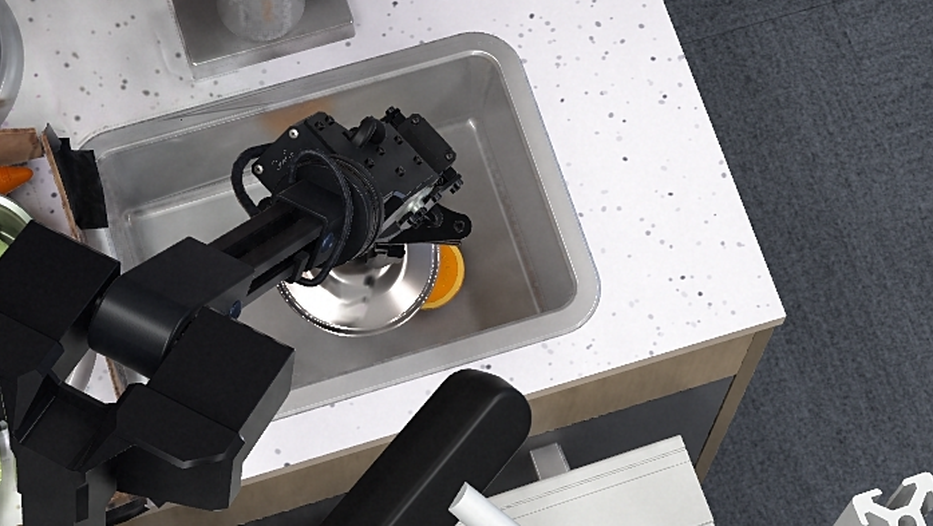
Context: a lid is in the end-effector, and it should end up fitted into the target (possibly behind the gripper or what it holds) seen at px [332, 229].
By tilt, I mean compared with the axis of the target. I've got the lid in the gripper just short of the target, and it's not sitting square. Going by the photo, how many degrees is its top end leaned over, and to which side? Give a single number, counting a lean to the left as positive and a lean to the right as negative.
-6.7°
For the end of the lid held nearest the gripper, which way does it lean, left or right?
right
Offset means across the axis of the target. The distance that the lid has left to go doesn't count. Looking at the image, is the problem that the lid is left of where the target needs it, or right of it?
It's right of it.
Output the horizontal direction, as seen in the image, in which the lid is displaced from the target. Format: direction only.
right
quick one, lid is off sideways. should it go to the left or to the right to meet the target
to the left
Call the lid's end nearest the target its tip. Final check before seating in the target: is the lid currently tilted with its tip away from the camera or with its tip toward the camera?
It is tilted with its tip 5.0° away from the camera.
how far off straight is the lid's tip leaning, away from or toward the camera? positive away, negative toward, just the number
+5.0°
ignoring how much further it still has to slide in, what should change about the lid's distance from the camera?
make it farther
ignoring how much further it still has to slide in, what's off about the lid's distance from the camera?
it's too close
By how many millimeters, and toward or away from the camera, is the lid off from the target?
17.3 mm toward the camera.
